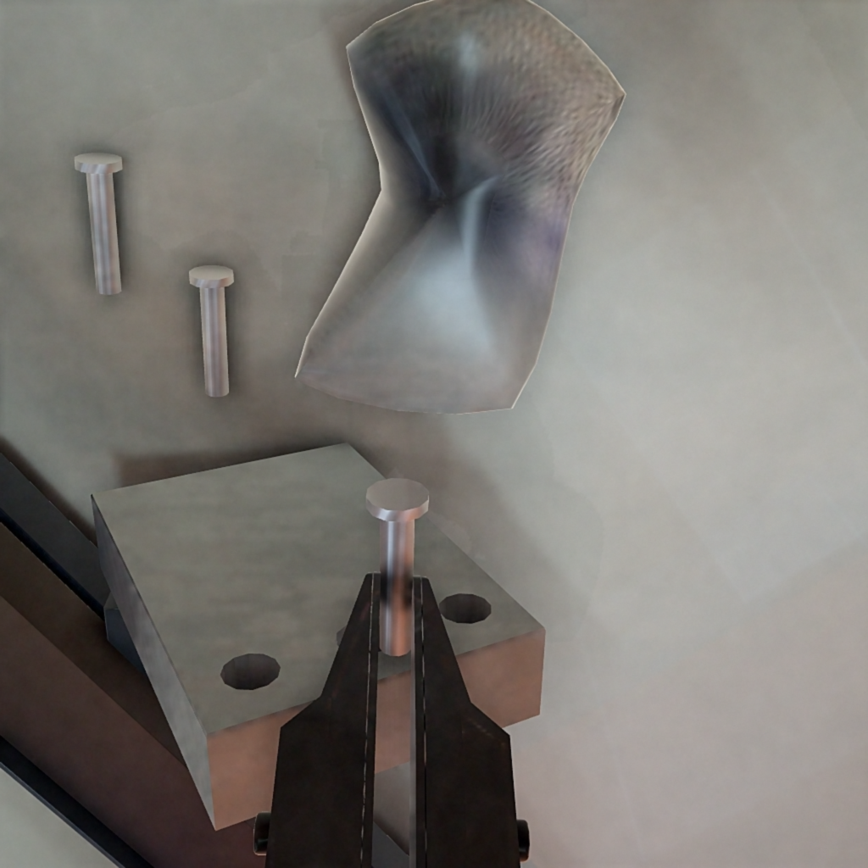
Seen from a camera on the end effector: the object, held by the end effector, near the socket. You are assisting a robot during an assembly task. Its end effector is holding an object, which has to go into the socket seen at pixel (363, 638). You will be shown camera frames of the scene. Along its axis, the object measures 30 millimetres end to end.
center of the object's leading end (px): (395,645)
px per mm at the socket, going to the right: 5.7
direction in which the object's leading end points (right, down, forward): [-0.03, 0.88, 0.47]
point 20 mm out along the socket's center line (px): (361,539)
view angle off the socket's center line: 54°
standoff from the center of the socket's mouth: 2.4 mm
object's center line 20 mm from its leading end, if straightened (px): (395,543)
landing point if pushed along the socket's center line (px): (395,657)
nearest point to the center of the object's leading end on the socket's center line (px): (362,626)

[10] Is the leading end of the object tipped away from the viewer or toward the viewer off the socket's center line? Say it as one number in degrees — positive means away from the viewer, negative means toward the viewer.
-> 4

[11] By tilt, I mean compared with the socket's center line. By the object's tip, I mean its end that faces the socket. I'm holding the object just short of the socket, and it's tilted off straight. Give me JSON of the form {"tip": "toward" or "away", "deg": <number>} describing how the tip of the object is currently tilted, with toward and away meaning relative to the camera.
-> {"tip": "away", "deg": 4}

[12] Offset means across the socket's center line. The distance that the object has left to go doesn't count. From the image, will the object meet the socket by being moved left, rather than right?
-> Yes

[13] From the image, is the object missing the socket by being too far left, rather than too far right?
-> No

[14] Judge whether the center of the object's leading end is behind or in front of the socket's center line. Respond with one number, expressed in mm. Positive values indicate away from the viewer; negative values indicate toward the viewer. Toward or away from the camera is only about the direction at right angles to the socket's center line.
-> -5.7

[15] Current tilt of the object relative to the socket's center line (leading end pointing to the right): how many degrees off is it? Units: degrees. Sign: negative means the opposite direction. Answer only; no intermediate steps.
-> -1
